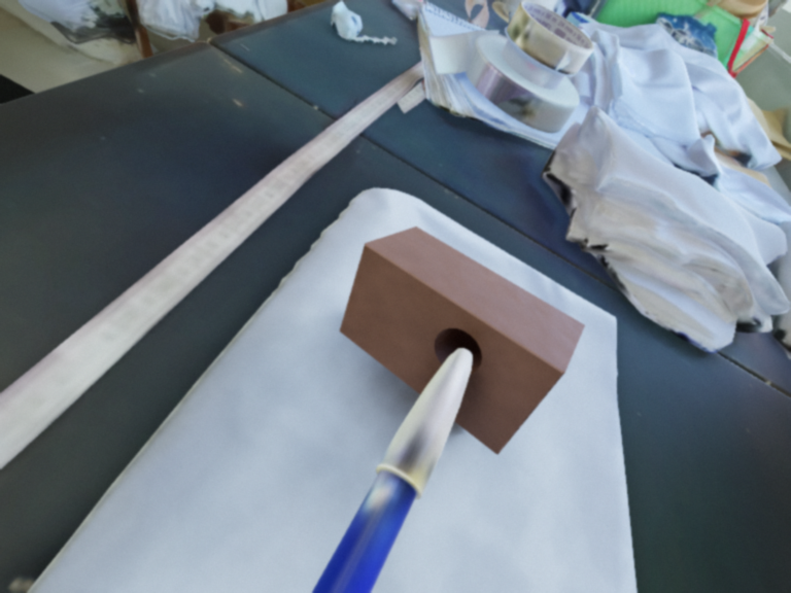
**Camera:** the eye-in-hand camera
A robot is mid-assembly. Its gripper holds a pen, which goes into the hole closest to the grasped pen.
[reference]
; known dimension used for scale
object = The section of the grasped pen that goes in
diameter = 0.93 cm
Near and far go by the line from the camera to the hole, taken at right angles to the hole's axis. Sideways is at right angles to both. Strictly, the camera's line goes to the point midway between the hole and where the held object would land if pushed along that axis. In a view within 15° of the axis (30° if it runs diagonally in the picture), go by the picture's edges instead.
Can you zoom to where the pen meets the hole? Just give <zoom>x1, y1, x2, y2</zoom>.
<zoom>370, 310, 550, 490</zoom>
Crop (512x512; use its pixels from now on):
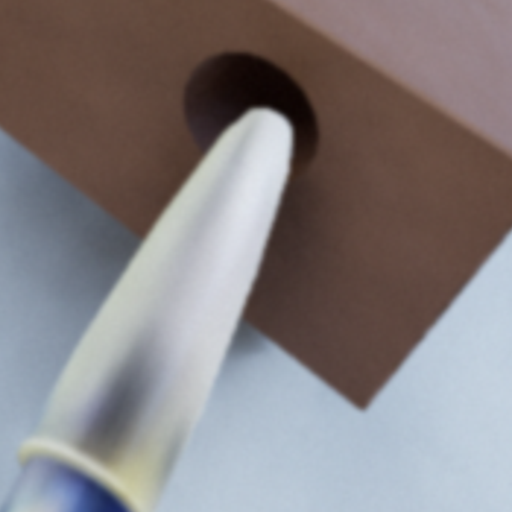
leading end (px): (270, 122)
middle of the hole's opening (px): (248, 120)
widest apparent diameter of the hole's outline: 150 px
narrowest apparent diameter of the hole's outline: 115 px
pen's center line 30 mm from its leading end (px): (120, 414)
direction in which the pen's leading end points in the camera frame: [0.48, -0.59, 0.65]
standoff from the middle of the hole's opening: 3.4 mm
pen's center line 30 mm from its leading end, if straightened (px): (87, 315)
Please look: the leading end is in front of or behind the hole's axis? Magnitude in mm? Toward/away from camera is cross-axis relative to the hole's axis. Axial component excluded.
in front, 4.2 mm
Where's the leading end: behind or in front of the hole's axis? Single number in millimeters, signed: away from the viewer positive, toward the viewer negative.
-4.2
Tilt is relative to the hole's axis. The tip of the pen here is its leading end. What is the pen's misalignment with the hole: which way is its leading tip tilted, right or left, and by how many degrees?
Left, 12 degrees
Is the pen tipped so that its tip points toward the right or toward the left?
Its tip points toward the left.
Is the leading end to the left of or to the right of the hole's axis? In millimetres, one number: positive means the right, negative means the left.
1.6
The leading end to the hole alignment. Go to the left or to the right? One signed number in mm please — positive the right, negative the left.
-1.6
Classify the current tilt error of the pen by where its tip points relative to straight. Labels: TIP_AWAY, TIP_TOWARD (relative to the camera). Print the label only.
TIP_TOWARD
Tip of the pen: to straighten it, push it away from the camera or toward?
Away
